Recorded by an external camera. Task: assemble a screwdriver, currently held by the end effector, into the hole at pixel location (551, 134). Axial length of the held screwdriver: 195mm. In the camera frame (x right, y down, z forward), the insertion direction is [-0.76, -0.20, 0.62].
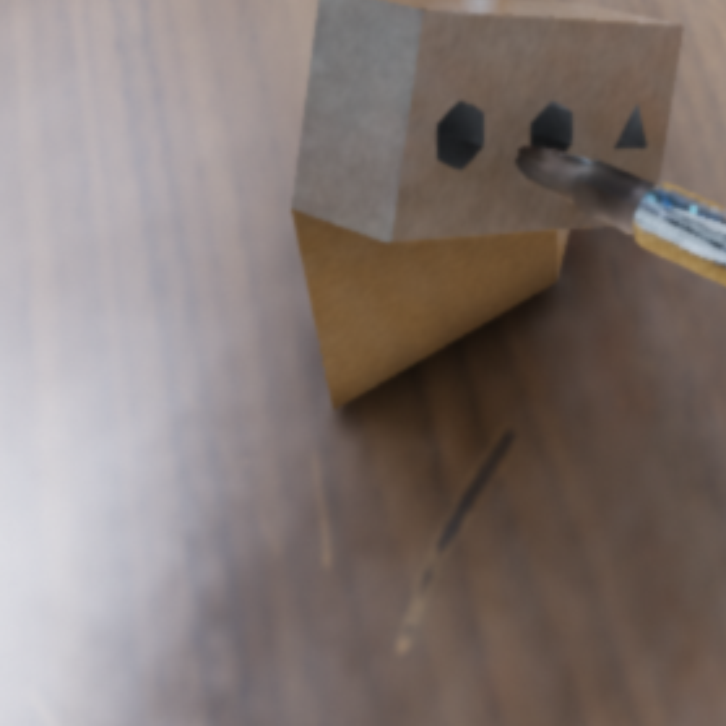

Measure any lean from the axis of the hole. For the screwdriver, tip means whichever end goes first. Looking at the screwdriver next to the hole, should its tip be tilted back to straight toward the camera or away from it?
Its tip should be tilted back toward the camera.

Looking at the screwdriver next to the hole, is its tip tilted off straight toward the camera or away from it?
Its tip is tilted off away from the camera.

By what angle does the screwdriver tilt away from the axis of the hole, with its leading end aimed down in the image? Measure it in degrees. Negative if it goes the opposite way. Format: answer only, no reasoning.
-5.4

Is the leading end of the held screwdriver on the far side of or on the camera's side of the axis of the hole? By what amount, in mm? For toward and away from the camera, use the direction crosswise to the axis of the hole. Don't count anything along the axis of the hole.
9.5 mm to the camera's side

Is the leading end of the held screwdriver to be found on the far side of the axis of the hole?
no

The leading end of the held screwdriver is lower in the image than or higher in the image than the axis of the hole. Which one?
lower

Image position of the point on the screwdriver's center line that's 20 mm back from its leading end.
(630, 203)

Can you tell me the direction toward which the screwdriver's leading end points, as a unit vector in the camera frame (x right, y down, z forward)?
[-0.70, -0.28, 0.65]

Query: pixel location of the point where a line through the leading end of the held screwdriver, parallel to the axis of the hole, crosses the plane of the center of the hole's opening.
(498, 148)

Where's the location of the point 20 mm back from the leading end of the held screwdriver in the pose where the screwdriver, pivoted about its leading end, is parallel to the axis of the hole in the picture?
(639, 189)
